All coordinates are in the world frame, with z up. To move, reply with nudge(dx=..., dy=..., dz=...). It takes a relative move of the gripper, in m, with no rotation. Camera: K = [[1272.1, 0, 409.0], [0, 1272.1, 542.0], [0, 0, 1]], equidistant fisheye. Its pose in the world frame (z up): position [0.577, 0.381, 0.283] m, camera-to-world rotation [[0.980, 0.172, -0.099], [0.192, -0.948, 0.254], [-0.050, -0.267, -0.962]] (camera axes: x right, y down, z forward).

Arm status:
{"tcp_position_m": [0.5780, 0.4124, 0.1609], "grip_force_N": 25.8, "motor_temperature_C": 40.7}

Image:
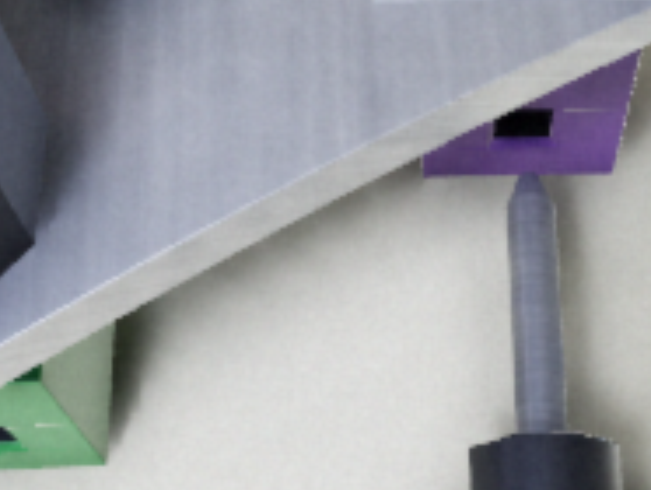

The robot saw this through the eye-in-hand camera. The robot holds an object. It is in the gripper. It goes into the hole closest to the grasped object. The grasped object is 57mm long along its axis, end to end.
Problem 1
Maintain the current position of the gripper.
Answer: nudge(dx=0.0000, dy=0.0000, dz=0.0000)
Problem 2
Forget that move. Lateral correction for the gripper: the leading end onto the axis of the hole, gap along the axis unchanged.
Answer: nudge(dx=0.0001, dy=0.0001, dz=-0.0040)
